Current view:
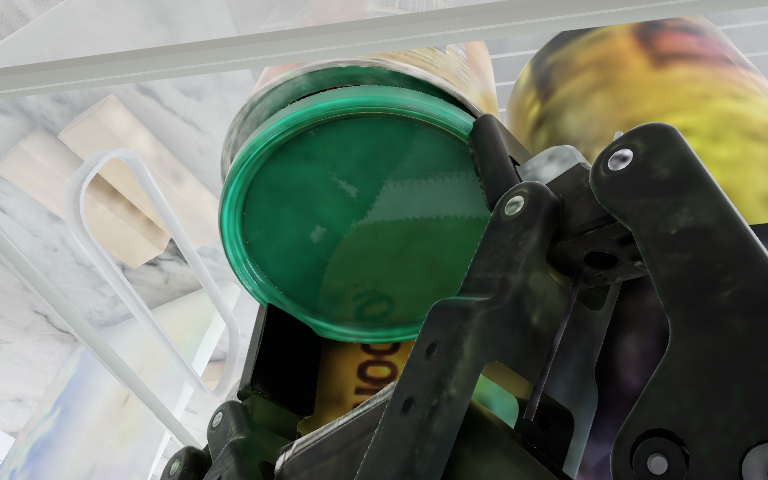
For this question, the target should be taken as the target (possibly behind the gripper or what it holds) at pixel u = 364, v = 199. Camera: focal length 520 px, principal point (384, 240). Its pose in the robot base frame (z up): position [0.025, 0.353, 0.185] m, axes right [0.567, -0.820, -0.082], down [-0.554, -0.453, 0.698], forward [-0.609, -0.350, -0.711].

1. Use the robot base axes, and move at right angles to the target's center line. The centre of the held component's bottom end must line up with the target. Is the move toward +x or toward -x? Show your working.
Move to the right ≈ -3.9 mm, along [0.45, -0.89, 0.00]
Move further from the camera ≈ -4.3 mm, along [-0.89, -0.45, 0.00]
x: -3.9 × 0.45 + -4.3 × -0.89 = 2.1 mm
Final answer: +x

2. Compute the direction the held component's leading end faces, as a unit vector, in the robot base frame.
[-0.14, 0.01, -0.99]

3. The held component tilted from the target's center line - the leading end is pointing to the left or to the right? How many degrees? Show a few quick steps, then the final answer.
Leading end at (373, 228)
10 mm back along its center line: (373, 250)
If it were straight, that would be at (370, 253)
The difference has a component of 2.6 px to the right
At about 3.61 px/mm, that's 2.6 / 3.61 = 0.7 mm
Its rear end leans asin(0.7 / 10) = 4° that way, so its leading end points to the left
Final answer: 4° left

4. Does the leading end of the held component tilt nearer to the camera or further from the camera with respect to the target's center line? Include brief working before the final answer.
Leading end at (373, 228)
10 mm back along its center line: (373, 250)
If it were straight, that would be at (370, 253)
The difference has a component of 3.0 px nearer to the camera
At about 2.5 px/mm, that's 3.0 / 2.5 = 1.2 mm
Its rear end leans asin(1.2 / 10) = 7° that way, so its leading end points further from the camera
Final answer: Further

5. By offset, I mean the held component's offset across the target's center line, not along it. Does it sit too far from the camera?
Yes.

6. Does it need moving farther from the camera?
No.

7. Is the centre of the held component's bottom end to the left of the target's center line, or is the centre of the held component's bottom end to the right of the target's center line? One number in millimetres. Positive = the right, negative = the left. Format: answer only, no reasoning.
3.9

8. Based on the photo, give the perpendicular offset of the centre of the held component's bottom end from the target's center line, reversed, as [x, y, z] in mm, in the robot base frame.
[2.1, 5.5, 0.0]

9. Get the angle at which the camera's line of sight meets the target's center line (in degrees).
41

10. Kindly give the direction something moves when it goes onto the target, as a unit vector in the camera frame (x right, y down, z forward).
[0.08, -0.70, 0.71]

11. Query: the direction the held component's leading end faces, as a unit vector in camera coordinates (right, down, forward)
[-0.01, -0.62, 0.79]

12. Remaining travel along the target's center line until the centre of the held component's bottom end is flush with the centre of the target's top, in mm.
7.3 mm

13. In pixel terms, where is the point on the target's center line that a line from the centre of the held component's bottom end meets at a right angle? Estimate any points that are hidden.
(361, 215)

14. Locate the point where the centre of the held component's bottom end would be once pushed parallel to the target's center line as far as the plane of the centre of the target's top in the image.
(375, 212)

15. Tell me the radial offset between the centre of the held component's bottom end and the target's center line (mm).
5.8

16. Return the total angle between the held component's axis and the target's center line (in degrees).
8
